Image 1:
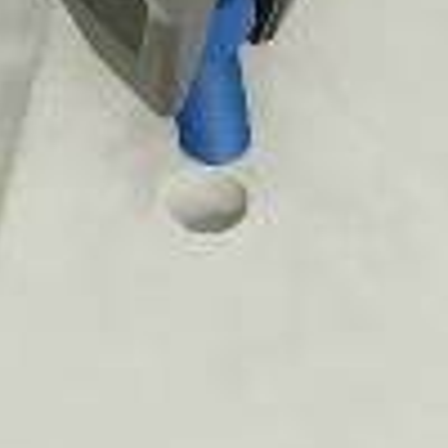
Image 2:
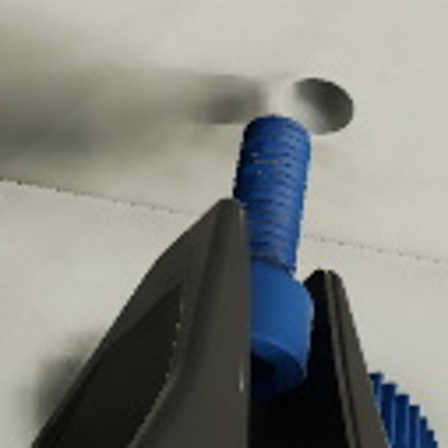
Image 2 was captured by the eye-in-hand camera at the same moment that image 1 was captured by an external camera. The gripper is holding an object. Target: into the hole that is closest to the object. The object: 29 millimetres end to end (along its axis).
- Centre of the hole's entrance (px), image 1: (207, 200)
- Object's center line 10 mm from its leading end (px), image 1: (205, 83)
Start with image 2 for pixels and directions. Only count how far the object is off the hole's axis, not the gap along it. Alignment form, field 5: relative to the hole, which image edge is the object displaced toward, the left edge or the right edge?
Left edge
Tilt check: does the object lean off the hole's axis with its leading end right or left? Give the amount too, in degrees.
1° left
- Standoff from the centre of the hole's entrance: 6 mm
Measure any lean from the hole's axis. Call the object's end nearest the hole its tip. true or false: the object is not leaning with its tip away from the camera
true
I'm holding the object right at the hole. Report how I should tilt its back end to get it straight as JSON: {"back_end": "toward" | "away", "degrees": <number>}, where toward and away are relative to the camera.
{"back_end": "toward", "degrees": 6}
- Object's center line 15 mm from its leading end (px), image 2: (259, 250)
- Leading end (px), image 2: (277, 138)
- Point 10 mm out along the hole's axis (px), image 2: (307, 170)
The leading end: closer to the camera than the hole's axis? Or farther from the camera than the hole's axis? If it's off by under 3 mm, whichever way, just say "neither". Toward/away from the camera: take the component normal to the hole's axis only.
neither
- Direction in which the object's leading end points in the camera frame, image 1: [0.19, 0.59, 0.79]
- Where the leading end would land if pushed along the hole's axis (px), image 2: (284, 100)
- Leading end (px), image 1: (215, 139)
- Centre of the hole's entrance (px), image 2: (316, 107)
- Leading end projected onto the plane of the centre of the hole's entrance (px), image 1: (215, 172)
